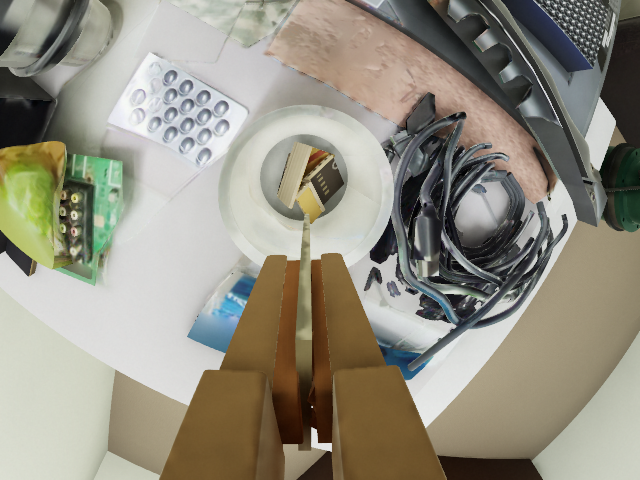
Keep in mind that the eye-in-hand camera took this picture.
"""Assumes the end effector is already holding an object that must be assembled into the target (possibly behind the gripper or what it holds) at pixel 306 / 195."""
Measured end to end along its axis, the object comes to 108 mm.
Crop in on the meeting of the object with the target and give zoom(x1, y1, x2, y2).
zoom(70, 0, 460, 390)
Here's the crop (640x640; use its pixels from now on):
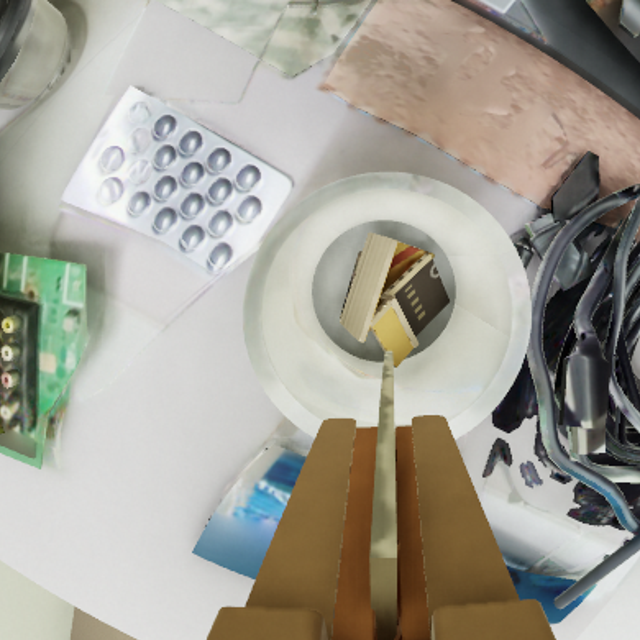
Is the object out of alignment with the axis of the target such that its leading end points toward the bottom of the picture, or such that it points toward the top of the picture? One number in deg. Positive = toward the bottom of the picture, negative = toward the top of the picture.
1
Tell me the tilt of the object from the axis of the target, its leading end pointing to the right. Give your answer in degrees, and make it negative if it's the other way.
2
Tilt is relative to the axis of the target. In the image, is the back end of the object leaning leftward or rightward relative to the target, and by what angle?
Leftward, 2°
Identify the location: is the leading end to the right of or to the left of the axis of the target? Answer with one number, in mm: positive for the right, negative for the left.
0
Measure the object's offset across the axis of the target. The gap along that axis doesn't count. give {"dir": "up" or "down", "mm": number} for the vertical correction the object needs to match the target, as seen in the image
{"dir": "up", "mm": 9}
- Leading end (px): (389,352)
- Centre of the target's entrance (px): (387,320)
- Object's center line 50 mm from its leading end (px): (387,408)
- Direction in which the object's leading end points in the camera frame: [-0.04, -0.28, 0.96]
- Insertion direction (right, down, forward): [-0.06, -0.30, 0.95]
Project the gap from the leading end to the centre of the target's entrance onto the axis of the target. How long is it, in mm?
Unclear from nearly end-on: about 0 to 9 mm. A look from the side would settle it.
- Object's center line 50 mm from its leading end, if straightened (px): (395,414)
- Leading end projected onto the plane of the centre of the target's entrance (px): (388,350)
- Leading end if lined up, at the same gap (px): (388,321)
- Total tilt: 2°
